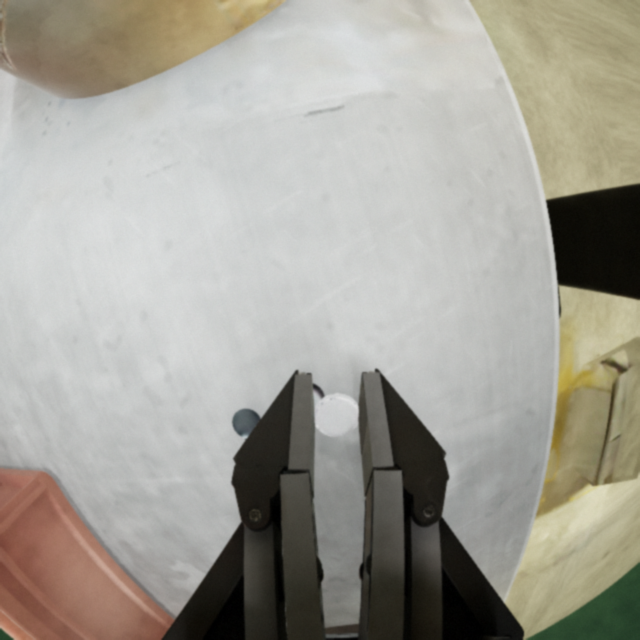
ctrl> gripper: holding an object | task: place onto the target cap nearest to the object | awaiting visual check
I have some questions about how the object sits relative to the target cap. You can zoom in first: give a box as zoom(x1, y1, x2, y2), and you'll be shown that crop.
zoom(260, 300, 420, 460)
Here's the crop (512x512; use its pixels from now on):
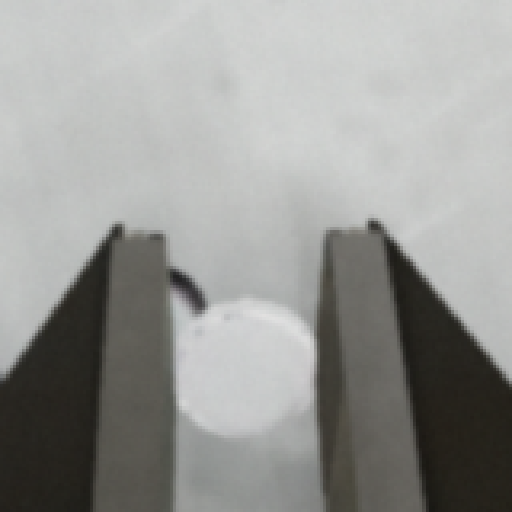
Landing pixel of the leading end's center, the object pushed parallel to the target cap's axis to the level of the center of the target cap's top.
(234, 290)
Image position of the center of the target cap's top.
(146, 326)
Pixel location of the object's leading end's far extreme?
(246, 429)
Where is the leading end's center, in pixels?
(245, 366)
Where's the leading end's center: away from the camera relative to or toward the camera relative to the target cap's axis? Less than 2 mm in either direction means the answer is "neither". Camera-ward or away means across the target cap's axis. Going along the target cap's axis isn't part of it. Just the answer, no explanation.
toward
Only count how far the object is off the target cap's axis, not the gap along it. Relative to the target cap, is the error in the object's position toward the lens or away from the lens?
Toward the lens
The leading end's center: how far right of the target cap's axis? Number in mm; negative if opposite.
13
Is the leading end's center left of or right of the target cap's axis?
right
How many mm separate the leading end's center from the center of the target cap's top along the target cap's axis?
24 mm
